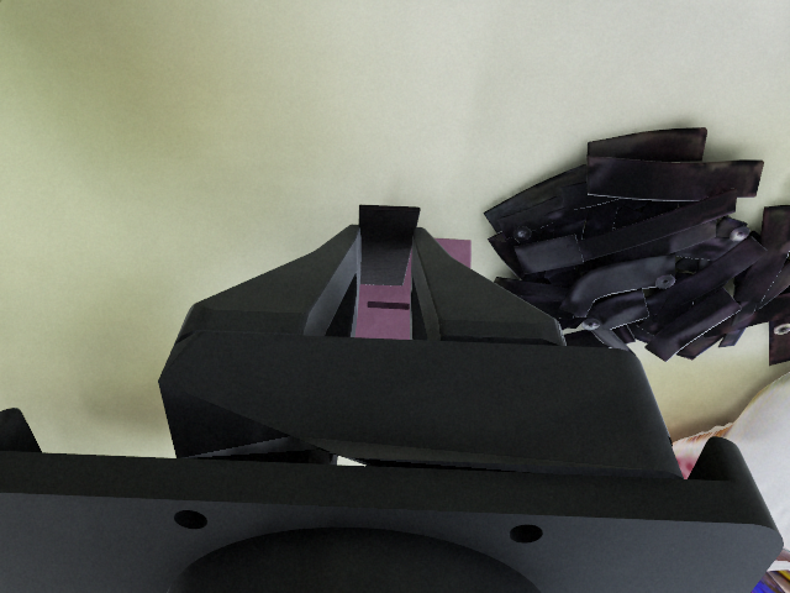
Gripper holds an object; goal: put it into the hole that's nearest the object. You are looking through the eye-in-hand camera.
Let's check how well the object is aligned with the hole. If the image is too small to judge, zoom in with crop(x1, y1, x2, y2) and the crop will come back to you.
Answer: crop(290, 190, 440, 340)
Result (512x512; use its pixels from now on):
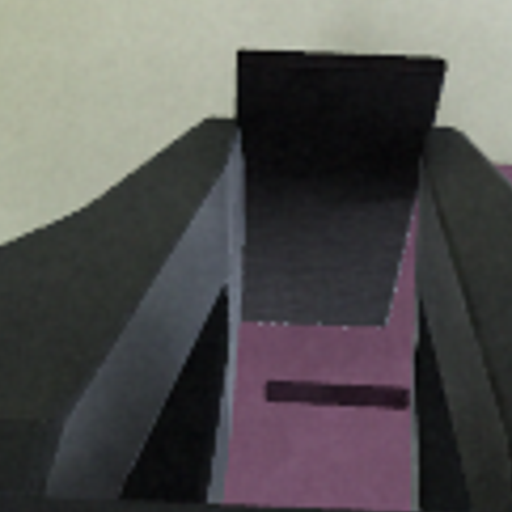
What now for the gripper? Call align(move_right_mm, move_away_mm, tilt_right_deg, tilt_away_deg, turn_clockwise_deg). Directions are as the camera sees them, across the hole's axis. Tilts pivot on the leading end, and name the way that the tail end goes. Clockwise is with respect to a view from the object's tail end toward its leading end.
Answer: align(3.6, 1.8, -1, 0, 1)
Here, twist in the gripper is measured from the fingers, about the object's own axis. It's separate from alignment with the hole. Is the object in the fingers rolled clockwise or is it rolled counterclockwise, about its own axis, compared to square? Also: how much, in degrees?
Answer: counterclockwise, 1°
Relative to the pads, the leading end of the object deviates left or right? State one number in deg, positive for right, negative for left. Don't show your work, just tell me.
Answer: -3
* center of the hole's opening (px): (337, 394)
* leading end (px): (309, 319)
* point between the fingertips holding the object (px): (331, 193)
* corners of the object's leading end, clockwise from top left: (231, 309), (387, 315), (387, 329), (230, 323)
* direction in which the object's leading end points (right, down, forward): [-0.06, 0.30, 0.95]
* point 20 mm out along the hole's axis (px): (344, 338)
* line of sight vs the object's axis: 19°
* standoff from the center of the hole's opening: 30 mm
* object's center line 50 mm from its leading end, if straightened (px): (325, 105)
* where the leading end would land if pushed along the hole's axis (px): (303, 407)
